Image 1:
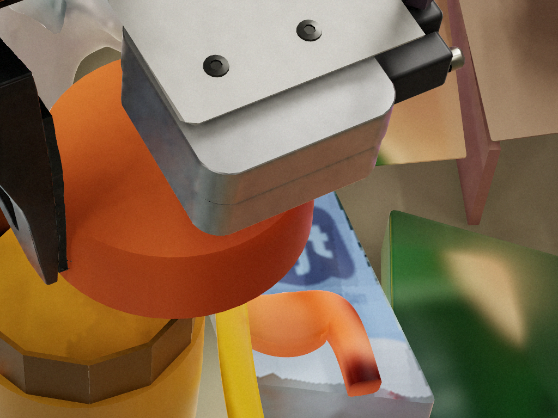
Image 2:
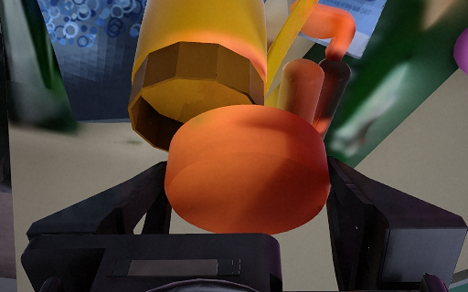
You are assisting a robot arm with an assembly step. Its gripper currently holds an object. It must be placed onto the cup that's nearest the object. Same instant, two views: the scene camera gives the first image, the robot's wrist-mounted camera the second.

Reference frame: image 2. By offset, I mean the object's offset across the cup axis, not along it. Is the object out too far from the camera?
Yes
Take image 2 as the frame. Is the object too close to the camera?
No.
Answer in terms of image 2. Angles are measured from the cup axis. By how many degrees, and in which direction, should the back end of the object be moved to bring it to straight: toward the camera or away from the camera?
5°, away from the camera
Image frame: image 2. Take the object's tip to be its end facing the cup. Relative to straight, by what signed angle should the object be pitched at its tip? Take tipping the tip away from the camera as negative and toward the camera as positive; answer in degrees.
+5°
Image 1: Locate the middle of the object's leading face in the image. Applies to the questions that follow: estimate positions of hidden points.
(174, 208)
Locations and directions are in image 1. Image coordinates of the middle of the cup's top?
(80, 257)
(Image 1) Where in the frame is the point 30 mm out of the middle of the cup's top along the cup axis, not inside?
(78, 192)
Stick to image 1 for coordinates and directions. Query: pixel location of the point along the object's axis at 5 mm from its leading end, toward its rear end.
(174, 196)
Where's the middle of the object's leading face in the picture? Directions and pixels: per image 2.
(246, 156)
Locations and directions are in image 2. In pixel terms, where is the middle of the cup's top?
(196, 123)
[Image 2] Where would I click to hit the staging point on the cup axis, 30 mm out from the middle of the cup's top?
(191, 179)
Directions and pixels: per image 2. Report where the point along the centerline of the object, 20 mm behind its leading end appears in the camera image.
(246, 194)
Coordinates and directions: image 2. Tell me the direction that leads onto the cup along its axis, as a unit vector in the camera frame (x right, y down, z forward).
[0.03, -0.83, 0.56]
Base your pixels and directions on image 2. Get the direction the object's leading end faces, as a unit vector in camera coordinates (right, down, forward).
[0.02, -0.78, 0.63]
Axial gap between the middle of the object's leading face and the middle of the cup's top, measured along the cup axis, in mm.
15.2 mm
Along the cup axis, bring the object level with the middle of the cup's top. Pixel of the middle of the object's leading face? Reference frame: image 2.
(247, 129)
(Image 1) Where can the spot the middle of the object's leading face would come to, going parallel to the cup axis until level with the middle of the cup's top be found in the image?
(172, 240)
